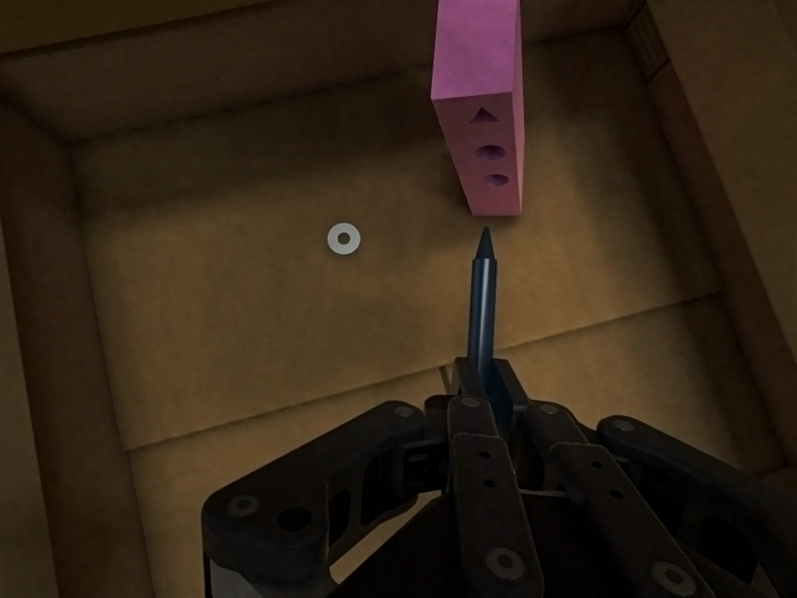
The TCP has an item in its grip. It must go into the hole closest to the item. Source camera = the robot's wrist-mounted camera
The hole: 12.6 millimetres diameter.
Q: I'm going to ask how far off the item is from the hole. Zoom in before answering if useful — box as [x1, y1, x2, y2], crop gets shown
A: [390, 80, 660, 350]
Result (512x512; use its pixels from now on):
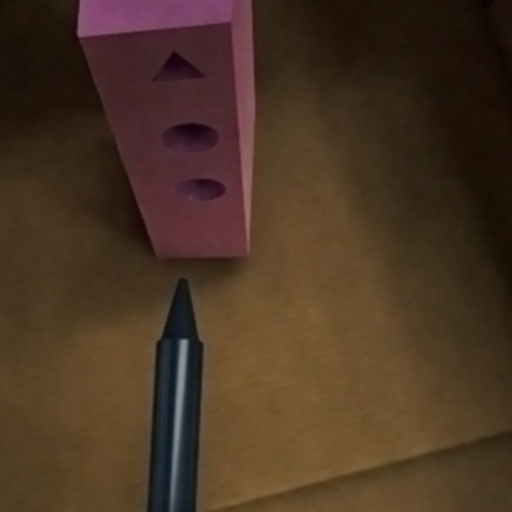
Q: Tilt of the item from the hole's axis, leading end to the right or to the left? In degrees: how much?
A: 0°
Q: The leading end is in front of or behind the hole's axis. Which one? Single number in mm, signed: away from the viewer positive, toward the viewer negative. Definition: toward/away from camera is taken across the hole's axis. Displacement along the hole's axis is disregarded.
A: 4
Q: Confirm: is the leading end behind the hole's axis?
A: yes
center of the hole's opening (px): [190, 138]
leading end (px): [183, 278]
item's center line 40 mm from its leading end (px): [173, 464]
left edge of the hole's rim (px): [160, 138]
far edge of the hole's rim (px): [189, 152]
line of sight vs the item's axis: 70°
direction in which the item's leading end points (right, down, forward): [0.08, -0.98, 0.17]
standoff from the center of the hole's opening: 30 mm
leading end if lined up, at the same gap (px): [182, 271]
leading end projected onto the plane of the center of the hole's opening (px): [190, 148]
